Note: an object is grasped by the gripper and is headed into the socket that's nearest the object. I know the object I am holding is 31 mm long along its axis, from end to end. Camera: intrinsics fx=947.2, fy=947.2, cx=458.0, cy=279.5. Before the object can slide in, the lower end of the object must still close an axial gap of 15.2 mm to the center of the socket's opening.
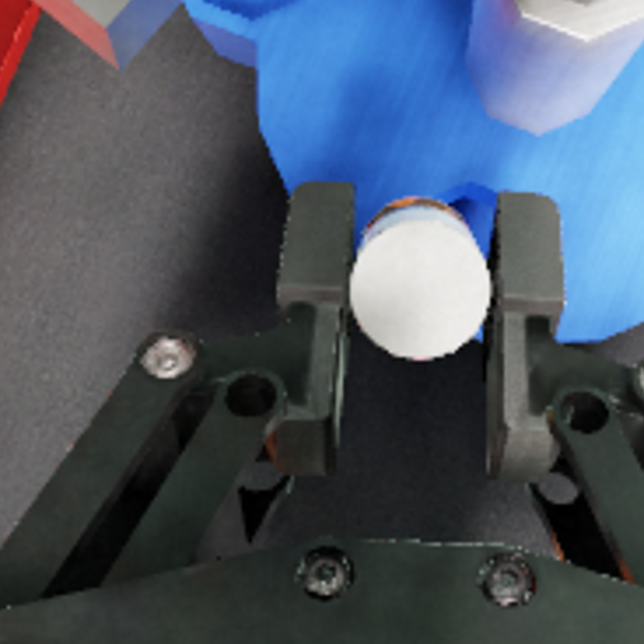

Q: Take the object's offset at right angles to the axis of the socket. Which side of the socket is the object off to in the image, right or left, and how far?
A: Left, 9 mm

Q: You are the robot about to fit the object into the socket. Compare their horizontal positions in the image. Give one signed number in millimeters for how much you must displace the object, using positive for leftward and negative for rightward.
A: -9 mm

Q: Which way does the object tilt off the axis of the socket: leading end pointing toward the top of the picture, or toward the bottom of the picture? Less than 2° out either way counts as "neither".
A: up

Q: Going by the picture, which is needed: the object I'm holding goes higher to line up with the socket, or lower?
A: higher

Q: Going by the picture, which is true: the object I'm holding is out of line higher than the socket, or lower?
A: lower
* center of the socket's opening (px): (470, 237)
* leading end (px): (417, 252)
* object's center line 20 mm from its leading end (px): (419, 274)
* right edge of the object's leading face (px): (473, 252)
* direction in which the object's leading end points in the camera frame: [-0.06, -0.18, 0.98]
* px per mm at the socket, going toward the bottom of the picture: 5.7
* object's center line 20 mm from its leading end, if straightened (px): (416, 239)
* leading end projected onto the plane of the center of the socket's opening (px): (417, 259)
